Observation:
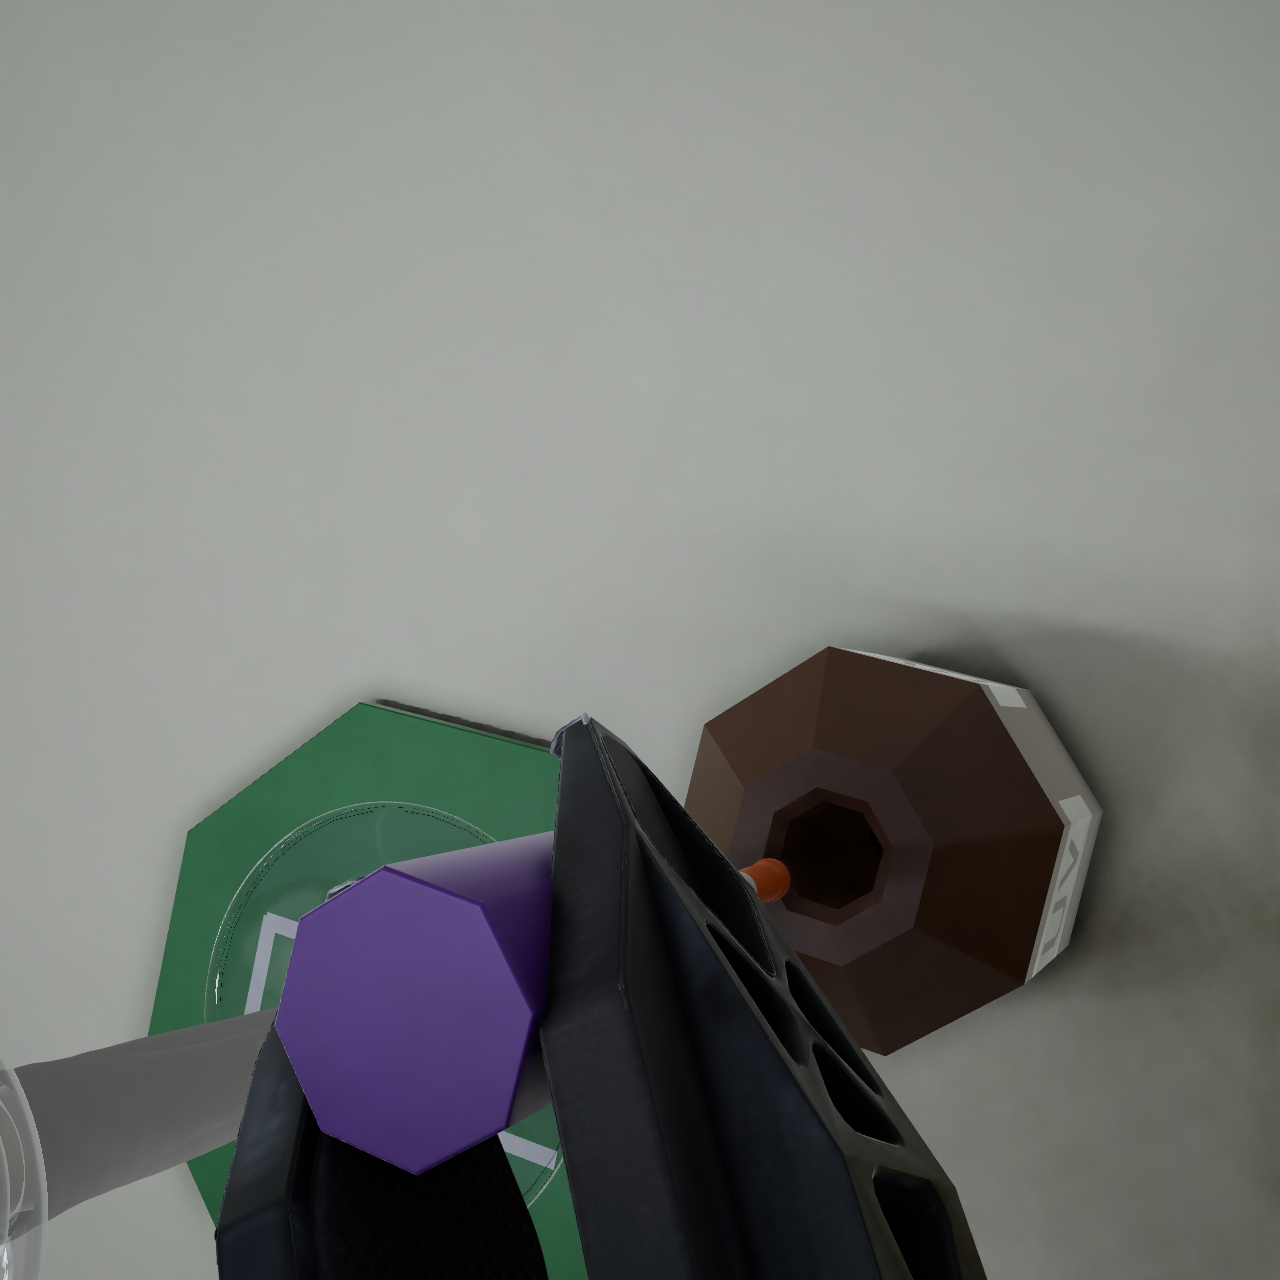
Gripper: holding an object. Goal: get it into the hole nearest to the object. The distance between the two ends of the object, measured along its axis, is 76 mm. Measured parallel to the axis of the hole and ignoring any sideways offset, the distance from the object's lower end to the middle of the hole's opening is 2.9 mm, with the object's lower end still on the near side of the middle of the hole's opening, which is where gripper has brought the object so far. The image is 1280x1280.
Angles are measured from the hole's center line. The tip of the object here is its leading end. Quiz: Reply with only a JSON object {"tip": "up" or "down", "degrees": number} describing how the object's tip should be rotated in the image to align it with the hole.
{"tip": "down", "degrees": 2}
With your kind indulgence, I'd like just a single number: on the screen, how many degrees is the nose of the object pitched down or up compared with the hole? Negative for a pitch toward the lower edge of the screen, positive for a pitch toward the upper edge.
+2°
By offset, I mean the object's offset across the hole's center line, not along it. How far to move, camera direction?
5 mm toward the camera.
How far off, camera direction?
5 mm too far from the camera.
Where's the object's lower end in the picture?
[775, 877]
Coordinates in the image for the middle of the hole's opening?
[826, 856]
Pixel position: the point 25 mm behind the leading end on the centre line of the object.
[691, 909]
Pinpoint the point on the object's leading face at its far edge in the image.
[757, 882]
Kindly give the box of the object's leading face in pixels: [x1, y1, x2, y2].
[757, 857, 794, 897]
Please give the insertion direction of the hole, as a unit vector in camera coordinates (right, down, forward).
[0.40, 0.05, 0.91]
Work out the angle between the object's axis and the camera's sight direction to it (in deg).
20
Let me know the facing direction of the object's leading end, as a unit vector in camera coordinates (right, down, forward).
[0.39, 0.02, 0.92]
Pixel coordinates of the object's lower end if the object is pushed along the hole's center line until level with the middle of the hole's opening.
[784, 874]
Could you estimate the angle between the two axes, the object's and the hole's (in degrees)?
2
